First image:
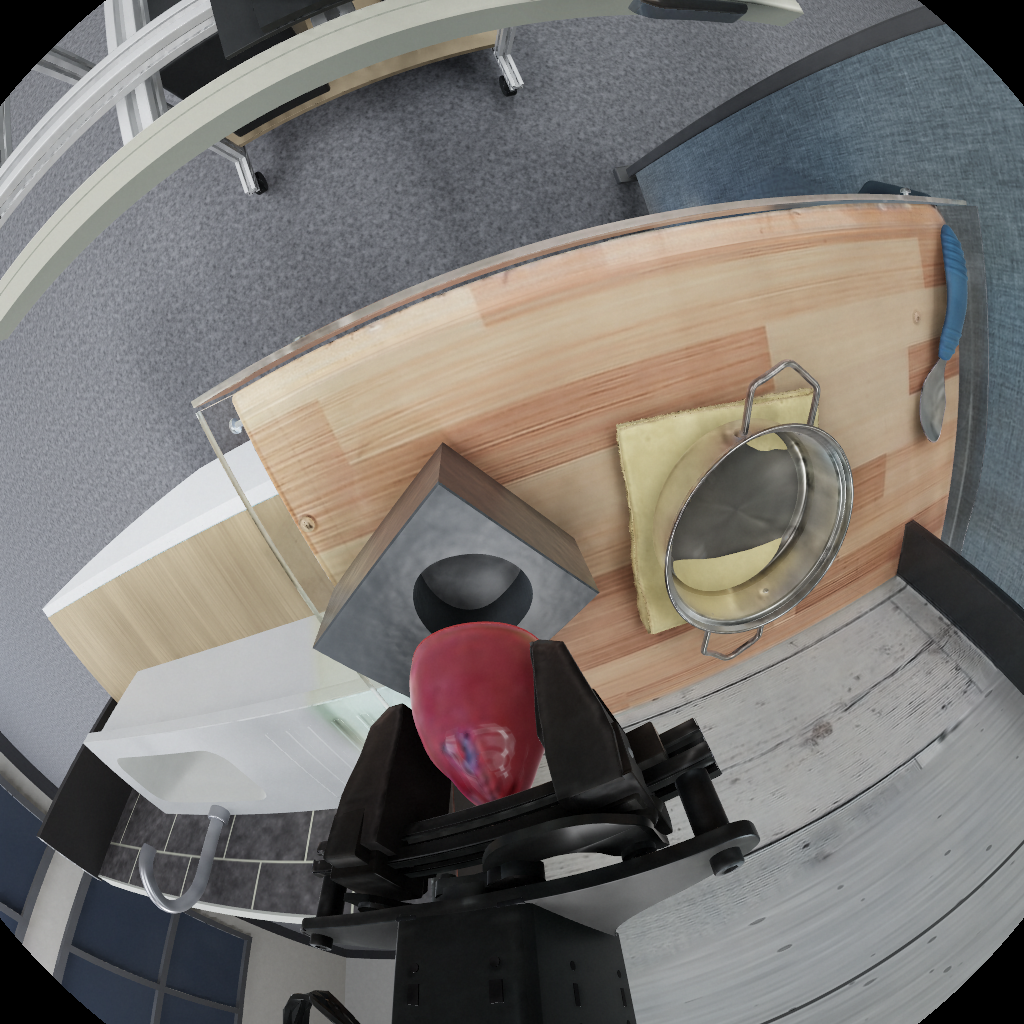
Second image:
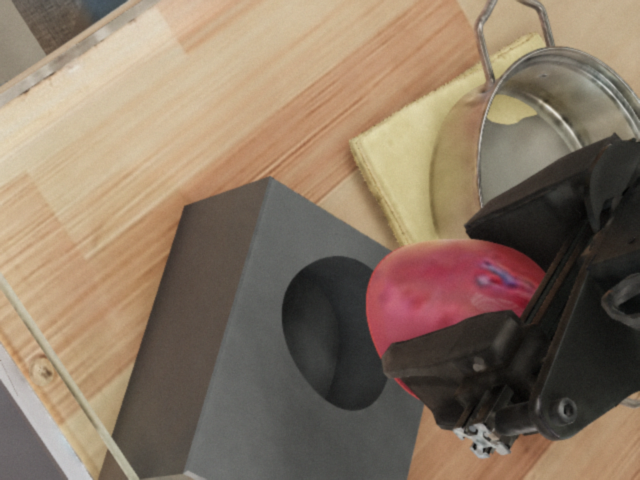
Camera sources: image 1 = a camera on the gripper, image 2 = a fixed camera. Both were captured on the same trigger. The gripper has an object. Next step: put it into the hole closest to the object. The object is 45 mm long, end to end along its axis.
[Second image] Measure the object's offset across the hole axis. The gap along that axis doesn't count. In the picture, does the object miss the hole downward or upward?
It misses downward in the picture.
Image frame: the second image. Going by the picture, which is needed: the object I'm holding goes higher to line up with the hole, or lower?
higher
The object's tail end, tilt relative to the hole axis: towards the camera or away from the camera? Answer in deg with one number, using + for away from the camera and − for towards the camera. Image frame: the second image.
+0.4
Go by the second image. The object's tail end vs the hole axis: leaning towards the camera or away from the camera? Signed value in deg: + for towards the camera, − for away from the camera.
-0.4
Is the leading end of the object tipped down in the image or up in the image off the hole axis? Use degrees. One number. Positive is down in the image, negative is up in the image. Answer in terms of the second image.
-1.3
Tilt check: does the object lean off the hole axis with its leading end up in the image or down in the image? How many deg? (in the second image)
1.3° up
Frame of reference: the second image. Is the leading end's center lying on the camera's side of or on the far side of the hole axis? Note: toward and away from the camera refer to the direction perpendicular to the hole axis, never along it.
far side
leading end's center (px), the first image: (479,673)
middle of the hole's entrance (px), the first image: (472,605)
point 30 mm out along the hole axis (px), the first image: (476,664)
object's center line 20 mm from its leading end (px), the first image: (484,726)
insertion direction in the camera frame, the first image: [-0.11, -0.43, 0.89]
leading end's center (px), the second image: (425,322)
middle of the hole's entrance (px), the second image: (343,331)
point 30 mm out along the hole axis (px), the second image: (416,315)
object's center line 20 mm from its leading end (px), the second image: (479,312)
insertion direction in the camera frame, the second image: [-0.63, 0.18, 0.75]
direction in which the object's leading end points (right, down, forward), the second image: [-0.64, 0.16, 0.75]
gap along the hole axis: 32 mm
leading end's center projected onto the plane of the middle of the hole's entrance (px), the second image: (347,338)
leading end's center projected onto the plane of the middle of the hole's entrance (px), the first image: (475,609)
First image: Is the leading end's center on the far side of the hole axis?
yes
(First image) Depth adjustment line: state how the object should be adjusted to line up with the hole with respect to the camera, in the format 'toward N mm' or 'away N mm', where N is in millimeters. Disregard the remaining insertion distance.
toward 2 mm
